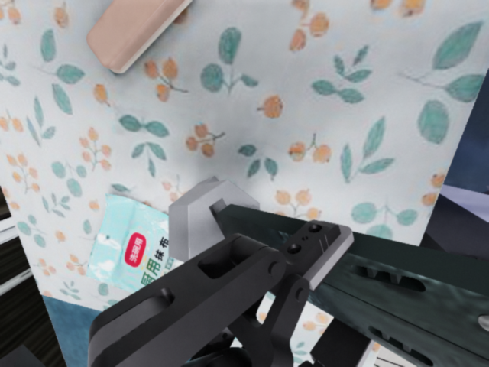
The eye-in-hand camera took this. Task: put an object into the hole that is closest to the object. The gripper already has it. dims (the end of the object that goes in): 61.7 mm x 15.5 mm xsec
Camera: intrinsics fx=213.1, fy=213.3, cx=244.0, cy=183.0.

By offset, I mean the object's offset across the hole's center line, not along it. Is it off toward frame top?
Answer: No
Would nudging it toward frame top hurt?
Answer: No
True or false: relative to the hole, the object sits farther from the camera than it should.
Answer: True
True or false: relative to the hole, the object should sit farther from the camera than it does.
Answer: False
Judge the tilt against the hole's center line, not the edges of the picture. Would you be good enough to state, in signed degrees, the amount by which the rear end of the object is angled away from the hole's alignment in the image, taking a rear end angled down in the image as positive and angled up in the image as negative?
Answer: +9°
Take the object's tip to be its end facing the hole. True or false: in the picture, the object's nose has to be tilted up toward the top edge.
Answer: False
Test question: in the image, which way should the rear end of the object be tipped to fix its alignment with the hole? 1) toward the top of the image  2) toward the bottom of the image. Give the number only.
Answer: 1
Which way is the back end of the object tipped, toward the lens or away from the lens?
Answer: Toward the lens
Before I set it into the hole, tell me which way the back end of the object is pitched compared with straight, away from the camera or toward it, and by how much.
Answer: Toward the camera by 2°
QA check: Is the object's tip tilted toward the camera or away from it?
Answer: The tip is tilted 2° away from the camera.
